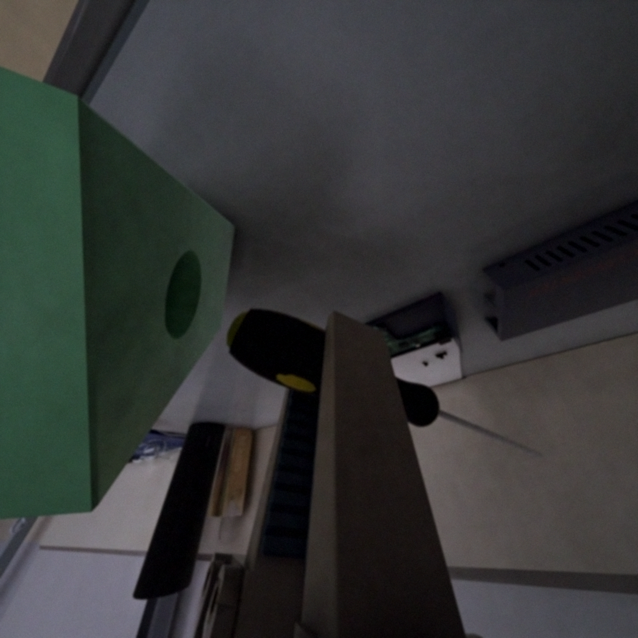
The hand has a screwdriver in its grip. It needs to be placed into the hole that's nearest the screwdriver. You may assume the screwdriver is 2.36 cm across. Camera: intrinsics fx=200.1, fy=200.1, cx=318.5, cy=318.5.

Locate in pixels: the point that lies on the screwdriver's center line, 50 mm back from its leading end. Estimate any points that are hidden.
(359, 379)

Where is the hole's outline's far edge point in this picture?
(199, 299)

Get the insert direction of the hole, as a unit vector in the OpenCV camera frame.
[-0.94, -0.17, -0.28]

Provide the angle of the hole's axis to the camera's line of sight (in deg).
72.6 degrees

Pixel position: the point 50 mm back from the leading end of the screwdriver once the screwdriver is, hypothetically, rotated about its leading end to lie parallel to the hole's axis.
(365, 346)

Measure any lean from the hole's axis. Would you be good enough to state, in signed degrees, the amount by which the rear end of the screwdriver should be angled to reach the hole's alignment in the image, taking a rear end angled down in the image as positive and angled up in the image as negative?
-14.6°

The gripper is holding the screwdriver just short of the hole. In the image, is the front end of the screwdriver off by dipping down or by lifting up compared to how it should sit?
up

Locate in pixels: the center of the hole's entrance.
(186, 295)

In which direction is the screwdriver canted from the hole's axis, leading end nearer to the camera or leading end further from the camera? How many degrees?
Further, 2.7 degrees

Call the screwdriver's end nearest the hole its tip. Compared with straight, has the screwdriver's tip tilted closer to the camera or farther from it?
Farther from the camera.

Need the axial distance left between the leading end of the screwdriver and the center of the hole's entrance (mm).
13.6 mm

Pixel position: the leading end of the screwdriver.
(230, 326)

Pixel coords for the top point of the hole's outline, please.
(195, 252)

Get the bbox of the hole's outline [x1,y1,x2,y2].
[164, 249, 201, 338]

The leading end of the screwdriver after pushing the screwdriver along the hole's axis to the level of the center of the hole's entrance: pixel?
(182, 318)

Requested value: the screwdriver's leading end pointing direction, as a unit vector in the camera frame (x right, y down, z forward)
[-0.88, -0.42, -0.22]
